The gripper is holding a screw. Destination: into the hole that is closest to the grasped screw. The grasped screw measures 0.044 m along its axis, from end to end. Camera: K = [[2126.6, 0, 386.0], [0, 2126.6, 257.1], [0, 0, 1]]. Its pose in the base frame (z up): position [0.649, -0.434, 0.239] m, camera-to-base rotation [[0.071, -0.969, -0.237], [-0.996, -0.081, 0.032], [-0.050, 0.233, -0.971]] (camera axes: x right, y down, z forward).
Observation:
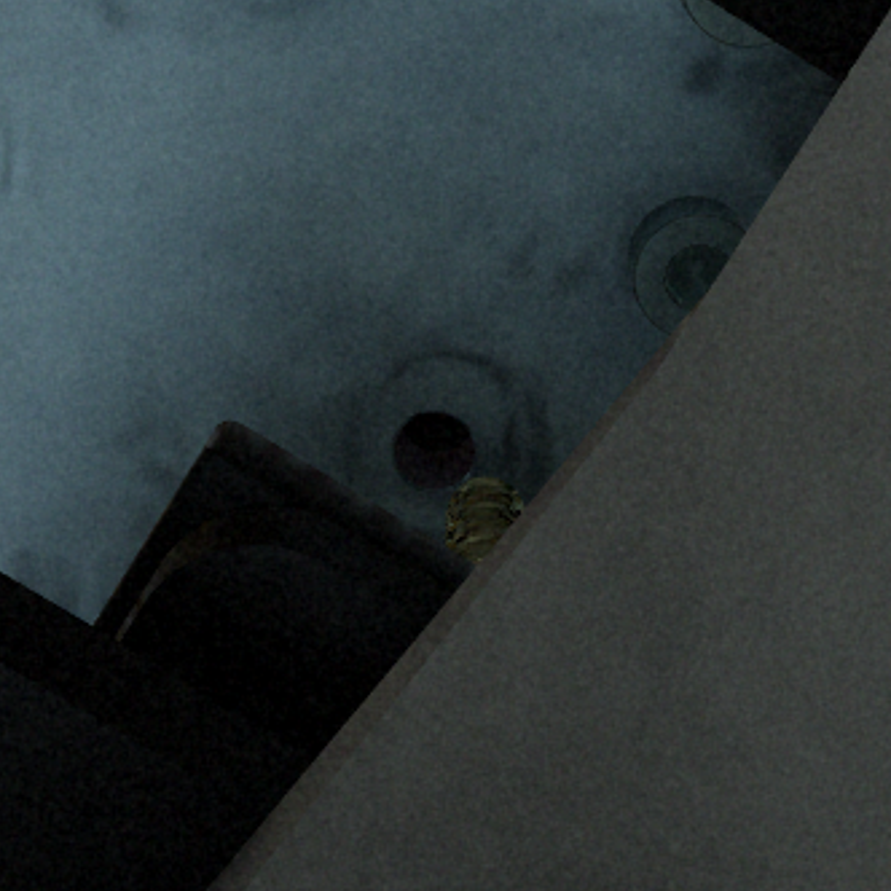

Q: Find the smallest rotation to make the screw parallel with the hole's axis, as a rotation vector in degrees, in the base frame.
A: [0, 0, 0]
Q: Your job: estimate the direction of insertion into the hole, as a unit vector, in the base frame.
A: [0.00, 0.00, -1.00]
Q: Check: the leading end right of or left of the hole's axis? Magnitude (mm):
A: right, 5.7 mm
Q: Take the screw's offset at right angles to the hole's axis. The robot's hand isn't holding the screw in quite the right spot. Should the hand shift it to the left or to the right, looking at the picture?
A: It should shift it to the left.
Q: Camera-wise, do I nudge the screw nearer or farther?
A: nearer
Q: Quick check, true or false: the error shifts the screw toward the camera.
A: False
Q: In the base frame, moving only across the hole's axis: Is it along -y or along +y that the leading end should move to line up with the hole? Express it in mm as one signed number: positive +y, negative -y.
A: +5.8
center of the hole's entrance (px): [434, 452]
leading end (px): [489, 507]
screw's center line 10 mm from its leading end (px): [487, 543]
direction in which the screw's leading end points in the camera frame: [0.06, -0.23, 0.97]
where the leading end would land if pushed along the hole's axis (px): [489, 493]
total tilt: 1°
